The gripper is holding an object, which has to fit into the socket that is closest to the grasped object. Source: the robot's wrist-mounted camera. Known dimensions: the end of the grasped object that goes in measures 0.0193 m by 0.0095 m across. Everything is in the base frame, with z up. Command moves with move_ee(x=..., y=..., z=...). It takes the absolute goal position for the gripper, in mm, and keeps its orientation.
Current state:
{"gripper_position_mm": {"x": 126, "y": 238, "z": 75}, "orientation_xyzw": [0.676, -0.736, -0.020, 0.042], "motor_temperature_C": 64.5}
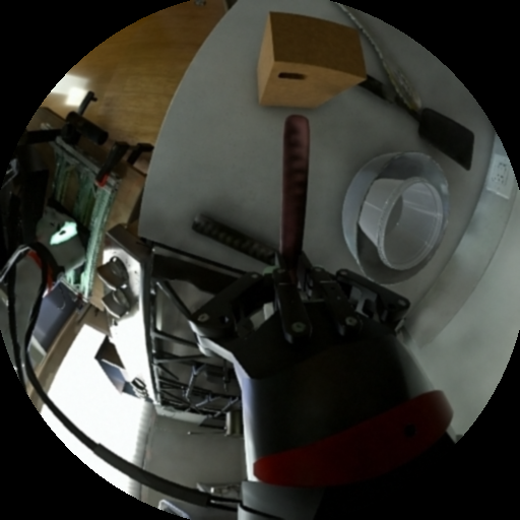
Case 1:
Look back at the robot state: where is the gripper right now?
{"x": 126, "y": 238, "z": 75}
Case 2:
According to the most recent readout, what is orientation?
[0.676, -0.736, -0.020, 0.042]
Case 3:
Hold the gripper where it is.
move_ee(x=126, y=238, z=75)
